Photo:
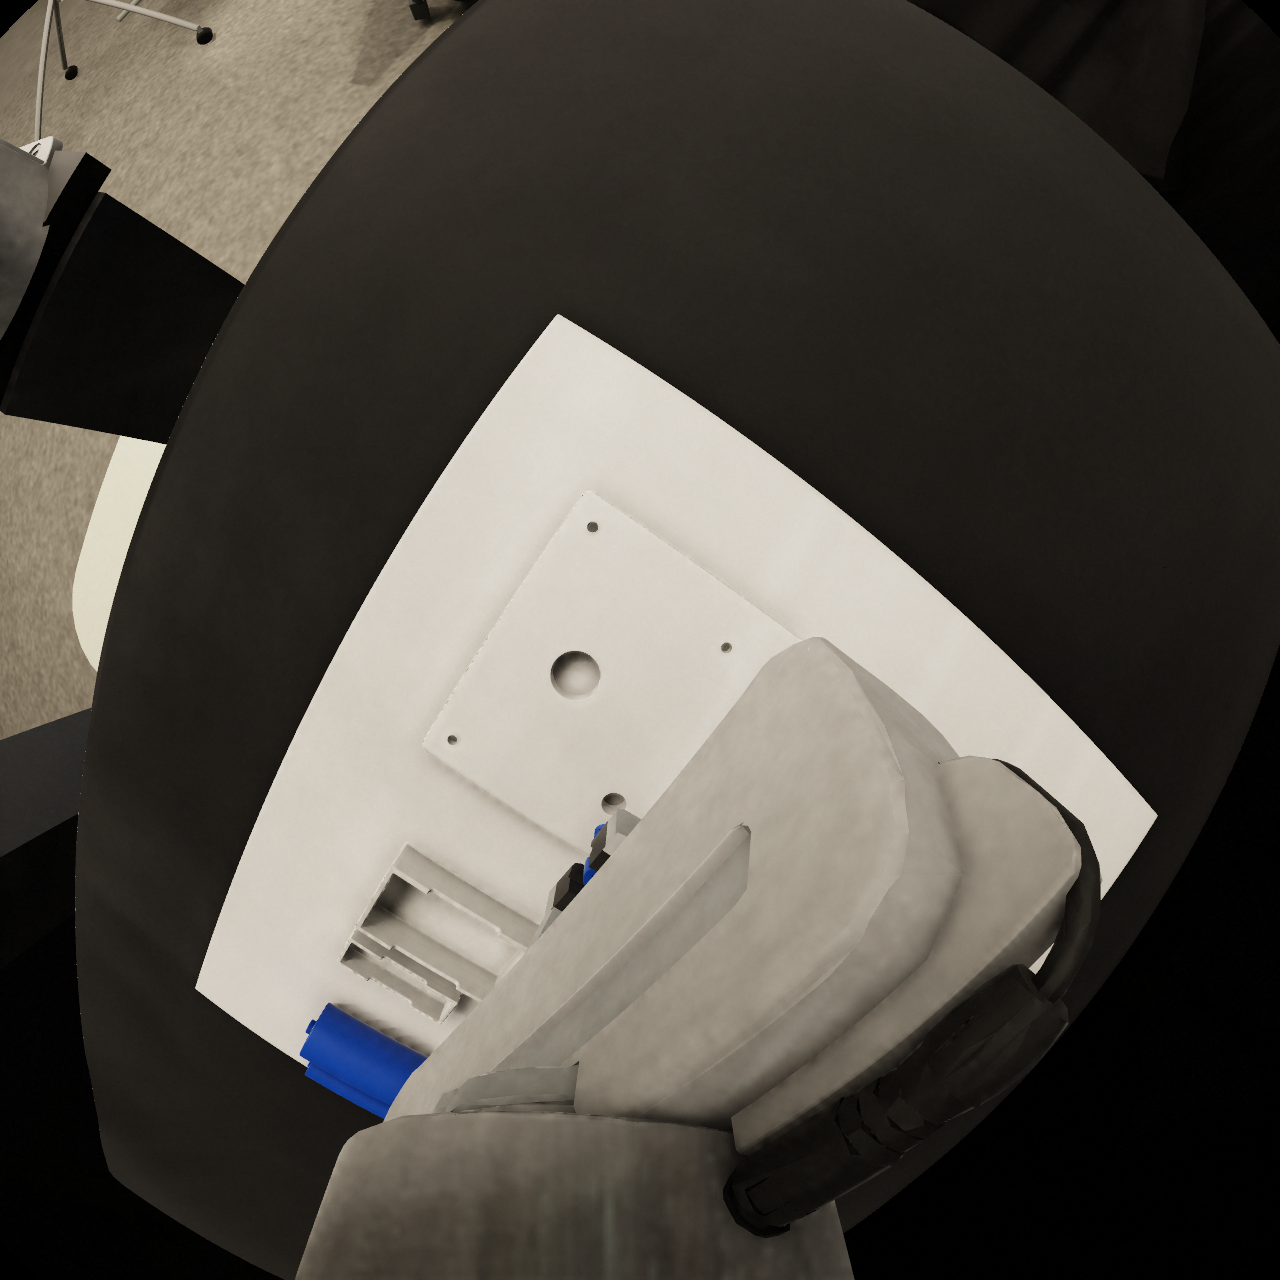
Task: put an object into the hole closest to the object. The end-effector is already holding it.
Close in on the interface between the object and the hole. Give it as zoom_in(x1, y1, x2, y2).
zoom_in(540, 750, 640, 850)
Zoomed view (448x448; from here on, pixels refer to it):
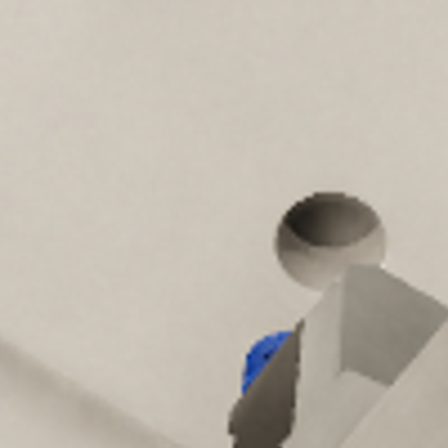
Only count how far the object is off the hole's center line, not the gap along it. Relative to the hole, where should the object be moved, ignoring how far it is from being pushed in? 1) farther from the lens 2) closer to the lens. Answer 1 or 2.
2
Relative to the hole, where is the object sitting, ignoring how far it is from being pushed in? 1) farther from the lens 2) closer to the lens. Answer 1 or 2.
1
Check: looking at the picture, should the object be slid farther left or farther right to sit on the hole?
Farther right
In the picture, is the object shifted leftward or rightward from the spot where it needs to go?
It's shifted leftward.
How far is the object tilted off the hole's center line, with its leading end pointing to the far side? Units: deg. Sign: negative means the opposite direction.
-6.9
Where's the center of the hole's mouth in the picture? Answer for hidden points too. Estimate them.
(331, 244)
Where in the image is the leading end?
(294, 371)
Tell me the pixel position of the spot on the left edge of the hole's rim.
(275, 242)
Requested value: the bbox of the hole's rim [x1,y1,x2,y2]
[276, 194, 386, 294]
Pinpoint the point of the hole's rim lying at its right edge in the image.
(386, 246)
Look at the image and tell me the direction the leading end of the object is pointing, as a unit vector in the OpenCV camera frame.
[-0.02, -0.26, 0.97]
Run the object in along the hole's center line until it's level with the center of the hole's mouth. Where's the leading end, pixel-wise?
(297, 322)
